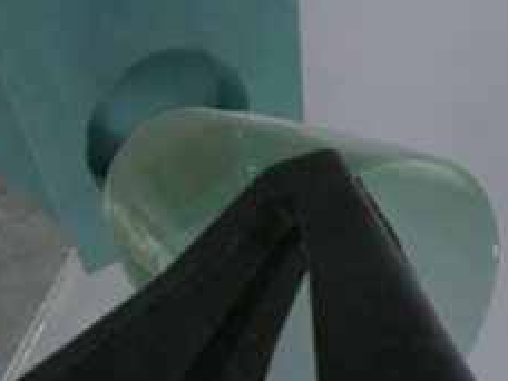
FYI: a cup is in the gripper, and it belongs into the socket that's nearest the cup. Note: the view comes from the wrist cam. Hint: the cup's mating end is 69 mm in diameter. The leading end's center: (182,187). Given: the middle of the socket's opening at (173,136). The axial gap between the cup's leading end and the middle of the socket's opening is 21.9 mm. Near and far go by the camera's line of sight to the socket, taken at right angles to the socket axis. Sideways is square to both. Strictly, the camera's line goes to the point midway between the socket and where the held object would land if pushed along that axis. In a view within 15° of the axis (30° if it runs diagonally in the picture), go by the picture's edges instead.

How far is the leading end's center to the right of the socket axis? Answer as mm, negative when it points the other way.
-10.8

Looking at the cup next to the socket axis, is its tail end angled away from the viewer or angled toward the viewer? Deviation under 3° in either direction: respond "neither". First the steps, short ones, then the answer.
Leading end at (182,187)
50 mm back along its center line: (256,250)
If it were straight, that would be at (256,271)
The difference has a component of 14.0 px toward the viewer
At about 2.22 px/mm, that's 14.0 / 2.22 = 6.3 mm
Its tail end leans asin(6.3 / 50) = 7° that way, so its leading end points away from the viewer
=> toward

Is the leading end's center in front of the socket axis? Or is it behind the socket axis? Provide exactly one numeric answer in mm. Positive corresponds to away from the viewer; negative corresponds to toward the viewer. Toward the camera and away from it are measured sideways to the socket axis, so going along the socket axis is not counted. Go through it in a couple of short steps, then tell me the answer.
Leading end at (182,187), socket at (173,136)
Gap along the axis ≈ 21.9 mm
Pushed straight in, it lands at (158,161)
Its miss has a component of 7.3 px away from the viewer
Scale that way ≈ 2.05 px/mm
Offset = 7.3 / 2.05 = 3.6 mm
=> 3.6

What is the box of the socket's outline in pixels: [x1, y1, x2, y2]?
[86, 48, 249, 213]

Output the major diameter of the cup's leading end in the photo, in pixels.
164

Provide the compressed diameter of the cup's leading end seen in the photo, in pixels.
137

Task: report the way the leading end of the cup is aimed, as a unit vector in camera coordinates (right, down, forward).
[-0.42, -0.33, 0.84]
